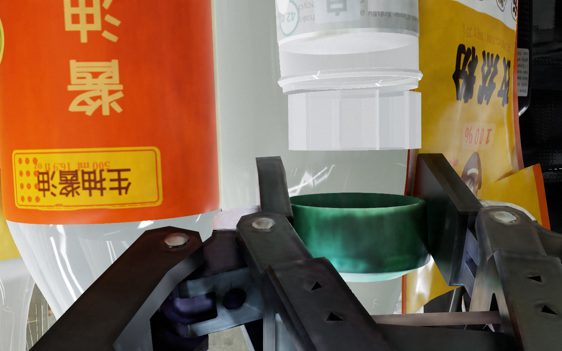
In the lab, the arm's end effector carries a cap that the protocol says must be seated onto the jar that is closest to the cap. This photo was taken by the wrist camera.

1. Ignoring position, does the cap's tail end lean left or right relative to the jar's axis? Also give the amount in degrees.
left, 1°
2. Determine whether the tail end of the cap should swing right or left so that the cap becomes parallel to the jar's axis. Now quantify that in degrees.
right, 1°
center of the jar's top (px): (352, 149)
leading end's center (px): (351, 199)
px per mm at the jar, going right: 3.7
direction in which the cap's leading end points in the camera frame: [-0.01, -1.00, -0.07]
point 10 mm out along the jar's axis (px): (353, 185)
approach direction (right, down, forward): [-0.02, -1.00, -0.06]
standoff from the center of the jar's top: 0.014 m
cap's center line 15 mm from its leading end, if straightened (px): (352, 253)
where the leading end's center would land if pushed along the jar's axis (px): (350, 149)
